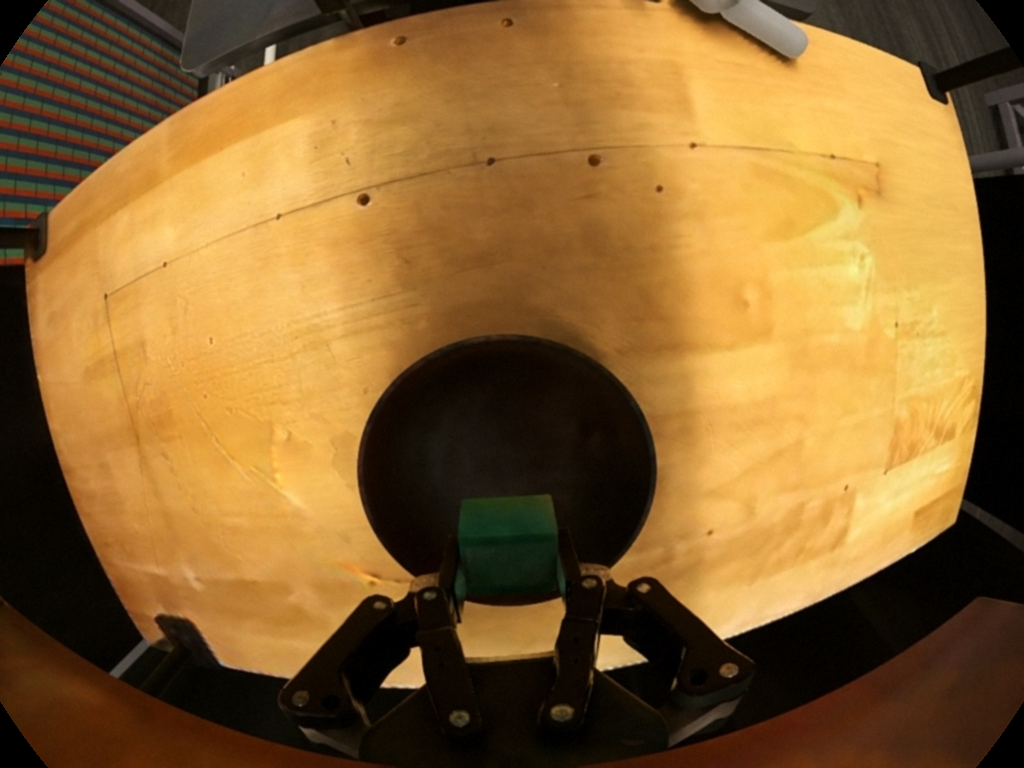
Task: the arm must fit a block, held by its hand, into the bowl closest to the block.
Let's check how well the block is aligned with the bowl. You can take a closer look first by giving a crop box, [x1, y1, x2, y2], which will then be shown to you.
[300, 140, 820, 660]
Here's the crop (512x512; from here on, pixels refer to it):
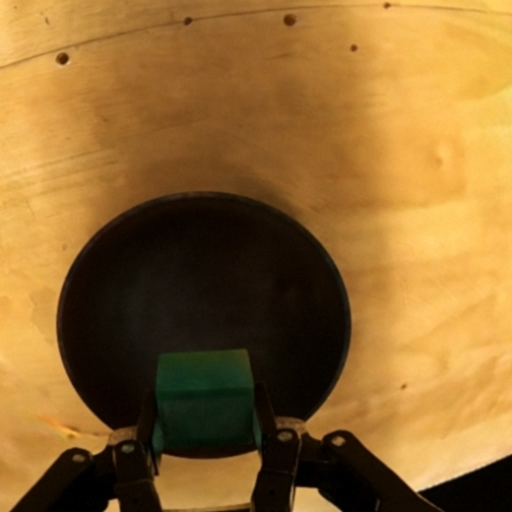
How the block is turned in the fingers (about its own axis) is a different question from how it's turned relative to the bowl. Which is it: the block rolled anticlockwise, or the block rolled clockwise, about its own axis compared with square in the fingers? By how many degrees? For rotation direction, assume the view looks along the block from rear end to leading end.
Clockwise, 2°
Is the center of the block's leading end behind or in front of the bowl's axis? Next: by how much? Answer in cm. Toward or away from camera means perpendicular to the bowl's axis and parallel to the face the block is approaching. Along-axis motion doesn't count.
Behind, 0.08 cm
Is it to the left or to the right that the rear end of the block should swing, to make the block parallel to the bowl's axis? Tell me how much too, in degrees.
Left, 2°
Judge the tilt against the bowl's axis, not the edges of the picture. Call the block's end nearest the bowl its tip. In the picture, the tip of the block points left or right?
left
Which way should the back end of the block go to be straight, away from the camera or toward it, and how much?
Toward the camera, 9 degrees.
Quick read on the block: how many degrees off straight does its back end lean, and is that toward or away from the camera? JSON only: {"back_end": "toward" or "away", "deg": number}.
{"back_end": "away", "deg": 9}
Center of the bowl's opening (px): (203, 346)
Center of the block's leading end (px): (204, 381)
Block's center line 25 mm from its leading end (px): (206, 418)
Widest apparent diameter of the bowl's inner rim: 285 px
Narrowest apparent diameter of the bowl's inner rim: 256 px
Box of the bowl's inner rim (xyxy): [61, 198, 346, 455]
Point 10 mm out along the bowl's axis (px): (203, 354)
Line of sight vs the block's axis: 40°
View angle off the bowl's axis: 27°
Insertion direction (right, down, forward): [-0.01, -0.21, 0.98]
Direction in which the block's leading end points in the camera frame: [-0.04, -0.35, 0.94]
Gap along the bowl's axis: 3.55 cm
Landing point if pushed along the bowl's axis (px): (205, 347)
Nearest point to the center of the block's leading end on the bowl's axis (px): (203, 379)
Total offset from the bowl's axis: 0.11 cm
